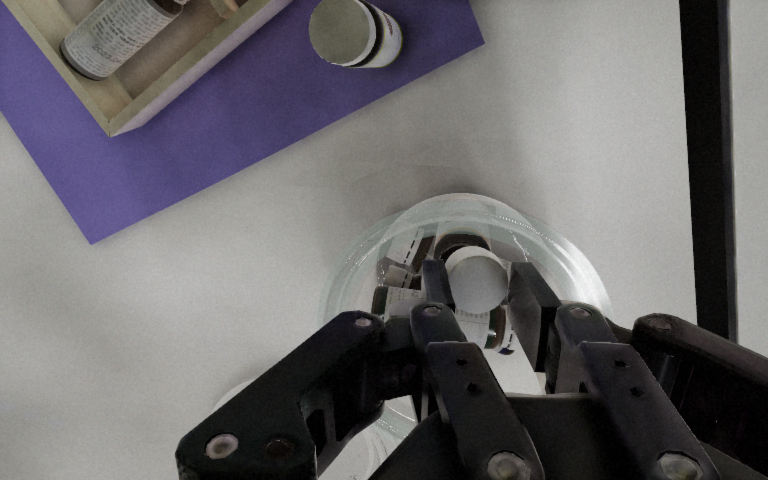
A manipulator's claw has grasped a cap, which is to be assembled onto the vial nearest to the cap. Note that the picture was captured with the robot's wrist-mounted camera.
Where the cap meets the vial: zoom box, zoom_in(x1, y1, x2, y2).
zoom_in(400, 200, 520, 320)
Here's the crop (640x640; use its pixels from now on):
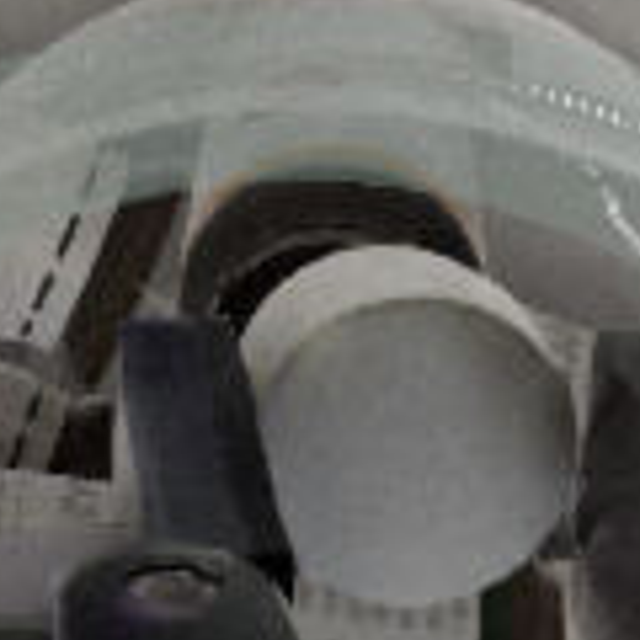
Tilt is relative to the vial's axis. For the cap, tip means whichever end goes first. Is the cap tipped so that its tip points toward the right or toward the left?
Its tip points toward the left.
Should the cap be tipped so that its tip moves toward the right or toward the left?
Its tip should move toward the right.
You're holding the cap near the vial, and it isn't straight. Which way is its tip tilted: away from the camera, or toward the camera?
away
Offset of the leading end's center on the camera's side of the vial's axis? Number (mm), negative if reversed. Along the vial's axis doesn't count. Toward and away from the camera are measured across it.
3
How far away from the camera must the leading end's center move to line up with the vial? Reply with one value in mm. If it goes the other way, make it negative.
3
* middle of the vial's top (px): [329, 357]
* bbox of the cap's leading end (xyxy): [230, 245, 529, 530]
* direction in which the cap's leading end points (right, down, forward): [0.02, -0.24, 0.97]
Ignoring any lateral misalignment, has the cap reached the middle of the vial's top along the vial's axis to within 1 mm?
no
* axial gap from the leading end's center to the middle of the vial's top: 13 mm
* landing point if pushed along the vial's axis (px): [378, 315]
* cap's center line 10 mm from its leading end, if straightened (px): [380, 452]
